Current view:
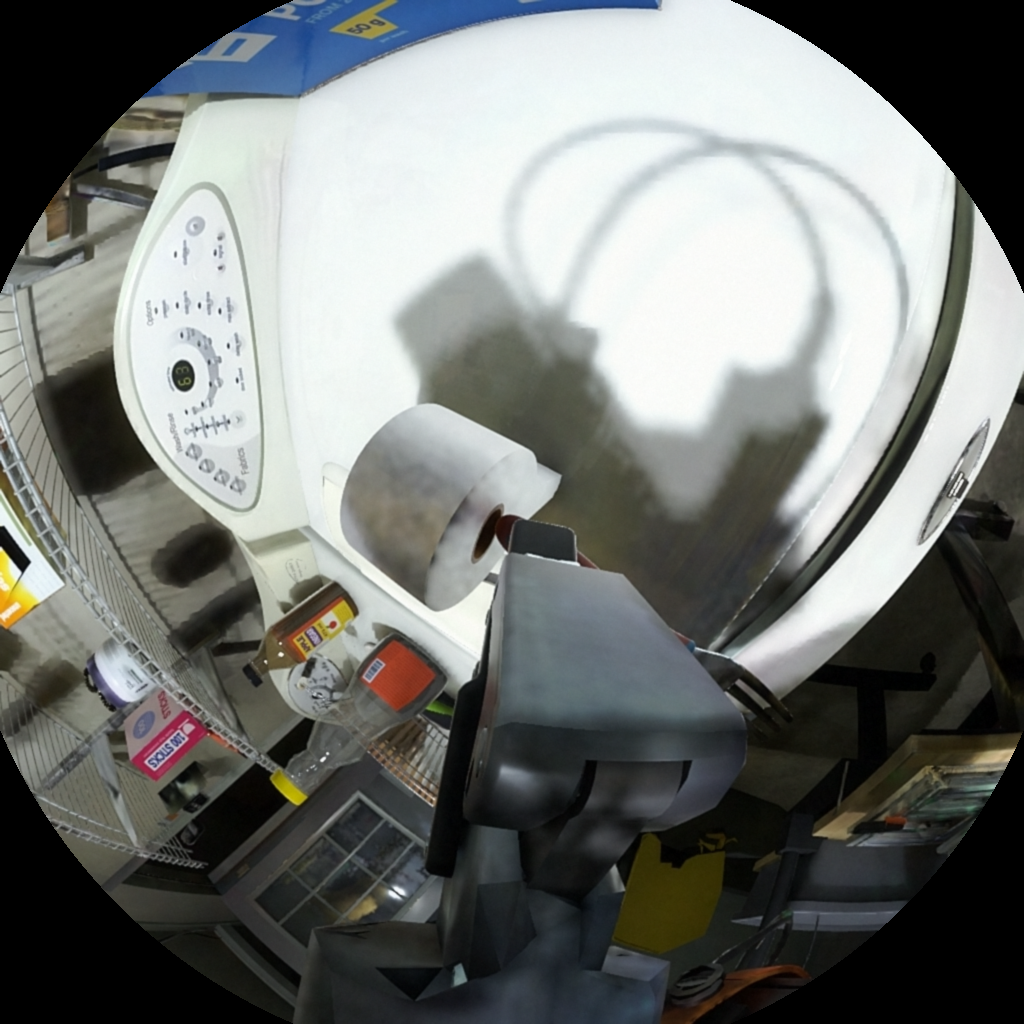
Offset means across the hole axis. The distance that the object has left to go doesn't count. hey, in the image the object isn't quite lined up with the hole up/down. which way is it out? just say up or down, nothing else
up

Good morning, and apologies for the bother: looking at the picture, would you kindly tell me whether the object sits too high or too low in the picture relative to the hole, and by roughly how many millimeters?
Too high, by 6.4 mm

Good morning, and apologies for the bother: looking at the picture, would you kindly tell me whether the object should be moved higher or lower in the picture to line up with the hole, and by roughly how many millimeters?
Lower, by 6.4 mm

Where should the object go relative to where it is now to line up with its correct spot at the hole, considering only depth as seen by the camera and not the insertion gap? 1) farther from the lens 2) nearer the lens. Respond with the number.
1

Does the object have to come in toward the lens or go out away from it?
out

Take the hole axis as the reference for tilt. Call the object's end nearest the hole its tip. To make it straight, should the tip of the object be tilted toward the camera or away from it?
The tip should be tilted 5° toward the camera.

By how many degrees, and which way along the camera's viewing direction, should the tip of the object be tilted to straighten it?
5° toward the camera

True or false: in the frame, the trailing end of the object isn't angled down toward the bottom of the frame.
False
